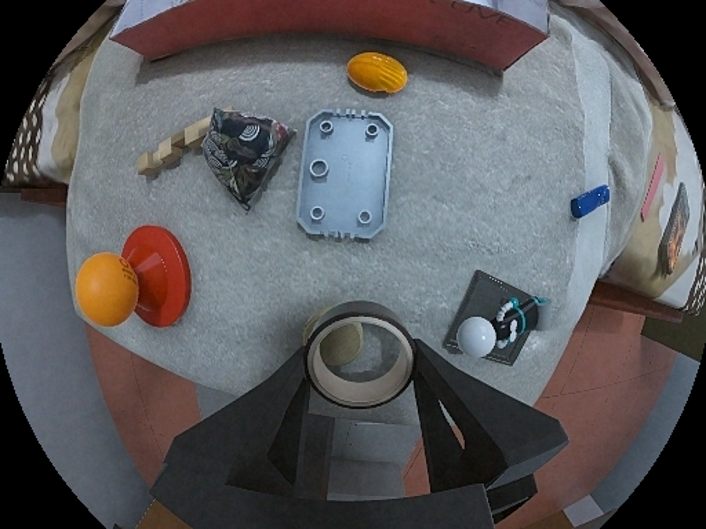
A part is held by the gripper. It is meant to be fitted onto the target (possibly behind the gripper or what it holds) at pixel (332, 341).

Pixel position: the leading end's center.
(359, 348)
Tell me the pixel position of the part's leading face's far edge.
(355, 389)
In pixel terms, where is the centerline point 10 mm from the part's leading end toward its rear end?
(360, 358)
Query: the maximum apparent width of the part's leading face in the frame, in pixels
100
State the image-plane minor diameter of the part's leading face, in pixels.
89
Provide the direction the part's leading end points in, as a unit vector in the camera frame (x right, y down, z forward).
[0.01, -0.11, 0.99]
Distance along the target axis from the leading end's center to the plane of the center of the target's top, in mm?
10 mm
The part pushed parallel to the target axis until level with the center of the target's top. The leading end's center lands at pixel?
(359, 340)
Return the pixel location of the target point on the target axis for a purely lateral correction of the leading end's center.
(330, 349)
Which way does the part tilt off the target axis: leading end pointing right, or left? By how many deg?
0 degrees
